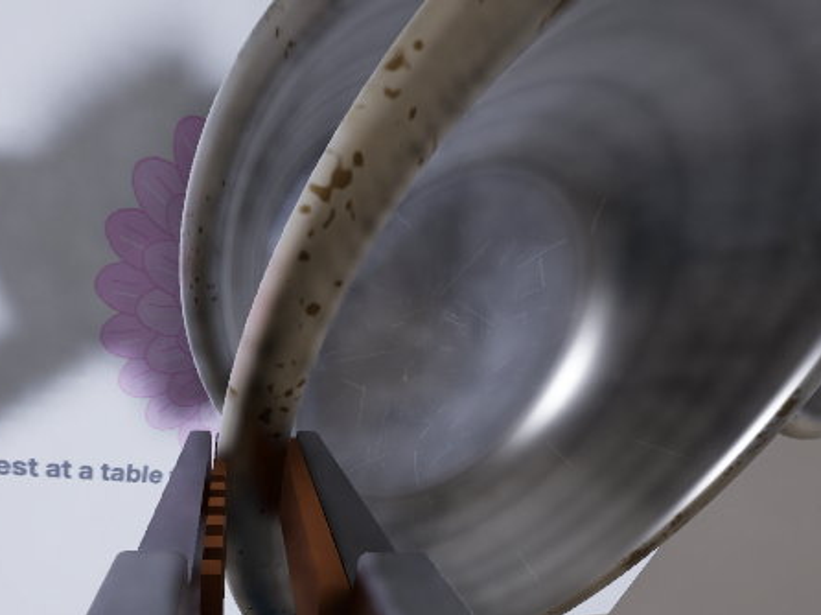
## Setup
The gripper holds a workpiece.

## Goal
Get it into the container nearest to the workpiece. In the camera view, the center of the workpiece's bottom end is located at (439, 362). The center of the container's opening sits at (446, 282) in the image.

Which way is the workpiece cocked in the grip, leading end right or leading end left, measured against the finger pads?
left
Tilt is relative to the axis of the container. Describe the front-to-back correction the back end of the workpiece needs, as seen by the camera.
Leaning toward the camera
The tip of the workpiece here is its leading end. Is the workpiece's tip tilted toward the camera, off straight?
Yes.
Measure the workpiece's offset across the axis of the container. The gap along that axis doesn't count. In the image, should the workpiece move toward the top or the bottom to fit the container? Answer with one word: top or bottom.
top
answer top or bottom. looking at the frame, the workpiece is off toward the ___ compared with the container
bottom
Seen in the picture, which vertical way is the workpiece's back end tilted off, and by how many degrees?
Down, 2°
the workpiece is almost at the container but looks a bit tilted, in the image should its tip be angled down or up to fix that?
its tip should be angled down.
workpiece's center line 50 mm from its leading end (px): (593, 430)
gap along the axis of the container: 15.3 mm
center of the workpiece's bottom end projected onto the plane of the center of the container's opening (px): (412, 351)
